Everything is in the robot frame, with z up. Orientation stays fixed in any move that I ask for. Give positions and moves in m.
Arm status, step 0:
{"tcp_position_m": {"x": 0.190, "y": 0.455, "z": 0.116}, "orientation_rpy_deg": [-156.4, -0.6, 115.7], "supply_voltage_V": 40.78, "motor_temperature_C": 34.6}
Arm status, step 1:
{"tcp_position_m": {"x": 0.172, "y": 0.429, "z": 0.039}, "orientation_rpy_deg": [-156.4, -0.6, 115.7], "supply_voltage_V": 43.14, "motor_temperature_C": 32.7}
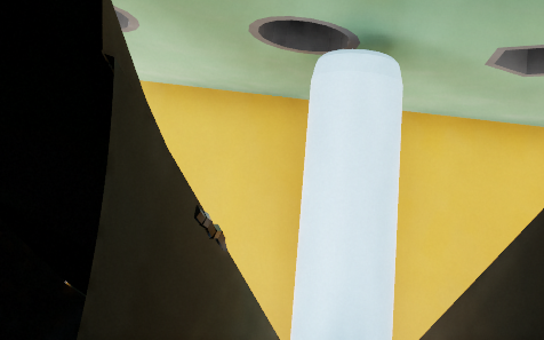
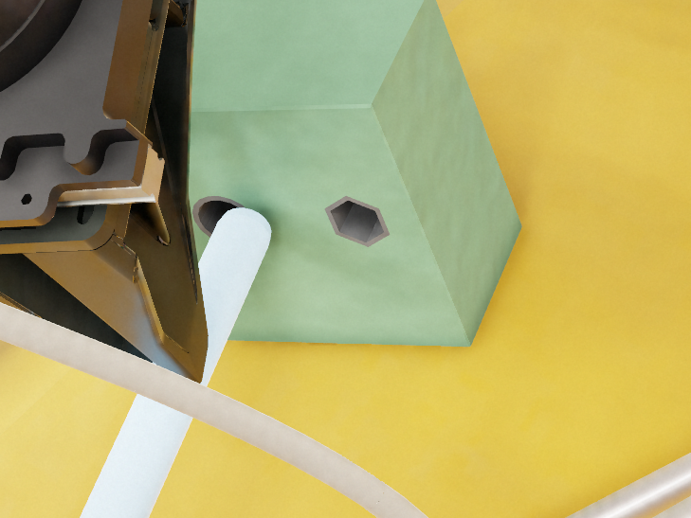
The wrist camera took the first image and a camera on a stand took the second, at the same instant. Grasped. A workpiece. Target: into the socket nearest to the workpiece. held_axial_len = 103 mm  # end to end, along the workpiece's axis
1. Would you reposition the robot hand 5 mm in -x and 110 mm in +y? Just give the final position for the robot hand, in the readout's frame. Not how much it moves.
{"x": 0.167, "y": 0.539, "z": 0.039}

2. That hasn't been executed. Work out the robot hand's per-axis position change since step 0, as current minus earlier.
{"x": -0.018, "y": -0.026, "z": -0.077}
